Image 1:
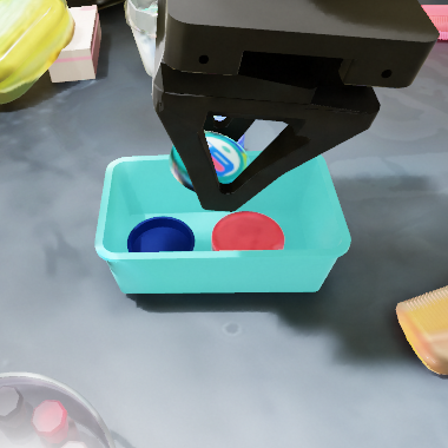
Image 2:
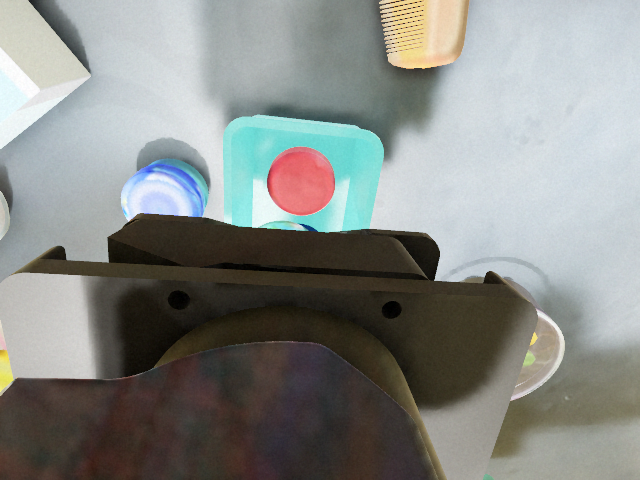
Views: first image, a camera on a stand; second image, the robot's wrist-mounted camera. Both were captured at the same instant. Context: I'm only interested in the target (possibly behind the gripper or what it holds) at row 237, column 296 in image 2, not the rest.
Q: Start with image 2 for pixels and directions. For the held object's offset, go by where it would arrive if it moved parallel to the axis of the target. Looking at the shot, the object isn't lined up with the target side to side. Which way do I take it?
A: Right
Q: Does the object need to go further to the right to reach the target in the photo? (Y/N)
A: Y
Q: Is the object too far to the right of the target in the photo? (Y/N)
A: N
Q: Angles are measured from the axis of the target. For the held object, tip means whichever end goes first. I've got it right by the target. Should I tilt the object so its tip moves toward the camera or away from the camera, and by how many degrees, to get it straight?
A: Tip toward the camera, 16°
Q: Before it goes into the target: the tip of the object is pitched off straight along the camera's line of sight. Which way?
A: Away from the lens
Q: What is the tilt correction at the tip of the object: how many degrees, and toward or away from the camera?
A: 16° toward the camera
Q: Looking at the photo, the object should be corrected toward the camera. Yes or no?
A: Yes
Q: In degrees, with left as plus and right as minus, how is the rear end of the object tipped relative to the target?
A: -3°
